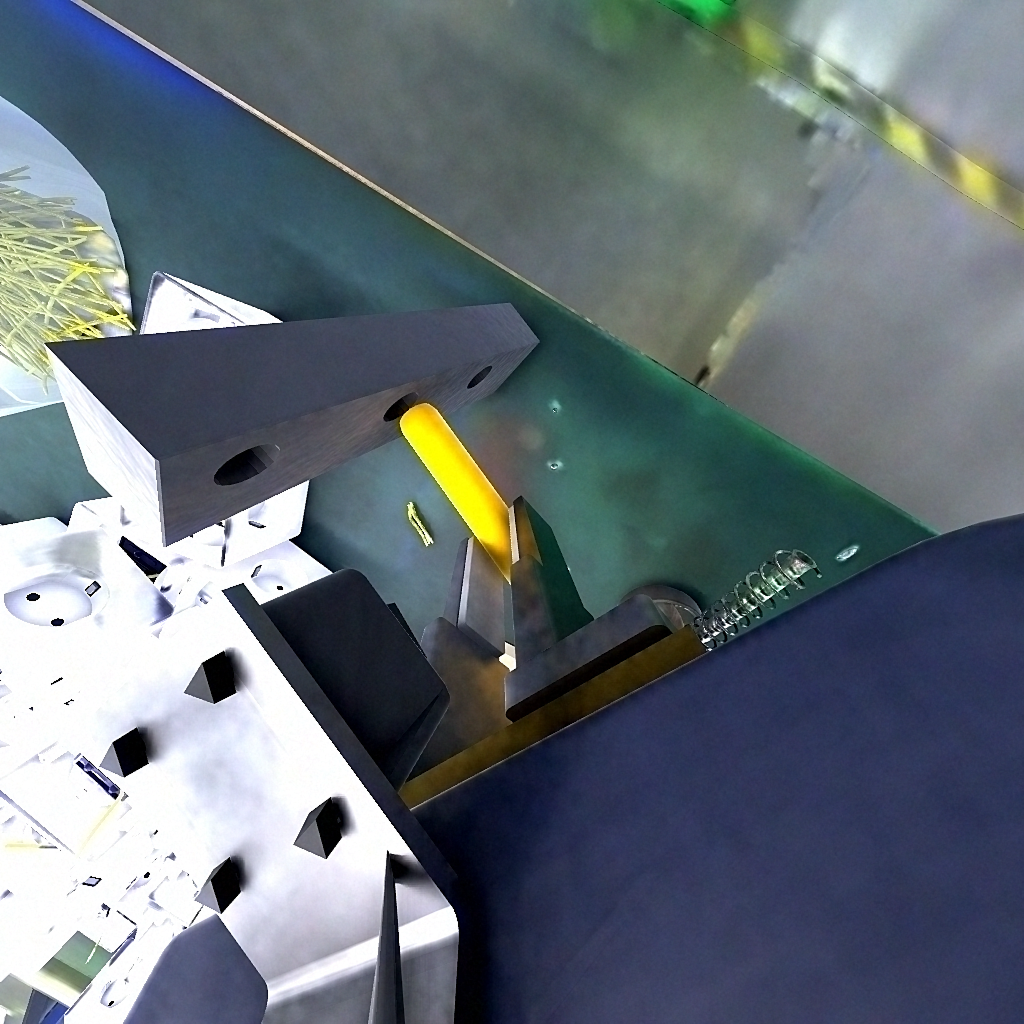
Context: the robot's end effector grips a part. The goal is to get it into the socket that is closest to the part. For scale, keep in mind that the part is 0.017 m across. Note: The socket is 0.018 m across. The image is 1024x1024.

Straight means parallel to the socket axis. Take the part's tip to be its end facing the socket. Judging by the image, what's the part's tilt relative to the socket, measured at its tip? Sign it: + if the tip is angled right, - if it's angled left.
4°
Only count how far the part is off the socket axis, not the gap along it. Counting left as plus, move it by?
2.3 mm
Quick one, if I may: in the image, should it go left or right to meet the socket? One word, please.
left
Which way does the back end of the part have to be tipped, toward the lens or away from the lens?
Away from the lens
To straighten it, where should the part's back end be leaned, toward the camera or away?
It should be leaned away from the camera.
